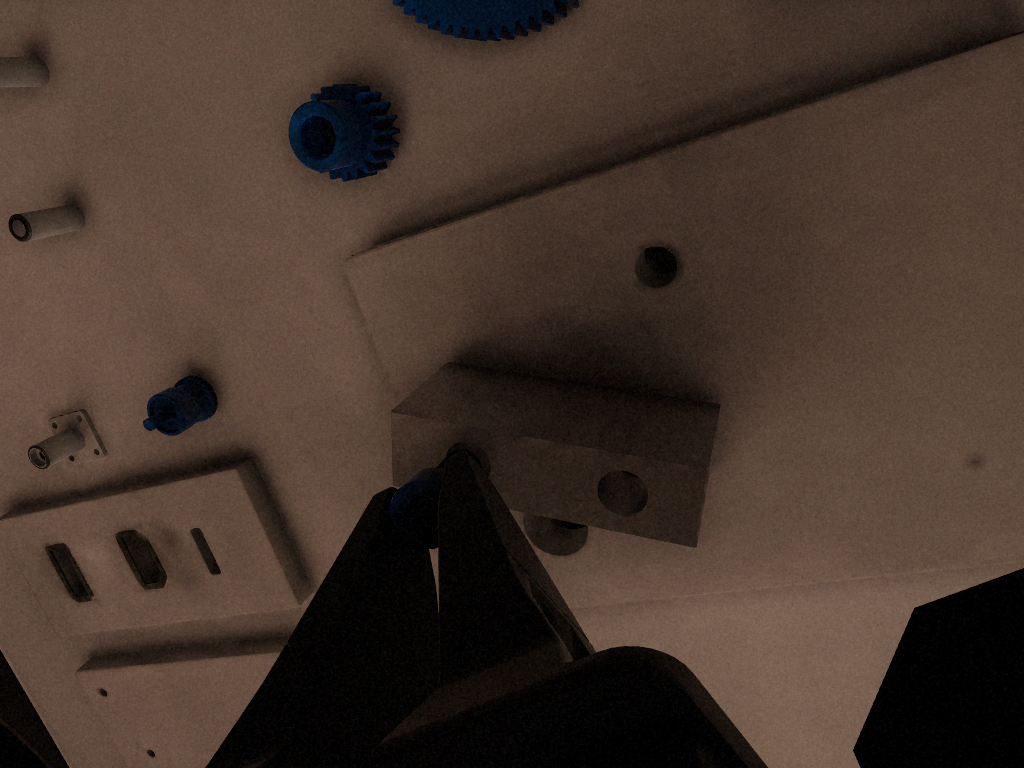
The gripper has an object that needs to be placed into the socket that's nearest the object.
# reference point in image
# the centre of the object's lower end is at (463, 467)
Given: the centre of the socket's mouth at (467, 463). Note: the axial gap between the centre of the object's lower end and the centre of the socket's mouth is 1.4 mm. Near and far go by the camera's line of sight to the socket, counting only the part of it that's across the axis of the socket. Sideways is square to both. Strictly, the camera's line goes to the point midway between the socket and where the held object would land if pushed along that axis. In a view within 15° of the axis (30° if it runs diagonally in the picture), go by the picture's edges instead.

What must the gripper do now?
Swing the object's rear end 12° to the far side, pivoting on its leading end. Then guide it straight in.

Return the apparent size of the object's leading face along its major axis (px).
39 px

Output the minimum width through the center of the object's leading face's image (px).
36 px

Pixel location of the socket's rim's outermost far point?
(455, 479)

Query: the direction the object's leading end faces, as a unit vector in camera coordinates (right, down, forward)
[0.19, -0.19, 0.96]

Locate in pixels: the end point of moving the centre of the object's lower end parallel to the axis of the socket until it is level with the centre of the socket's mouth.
(465, 464)
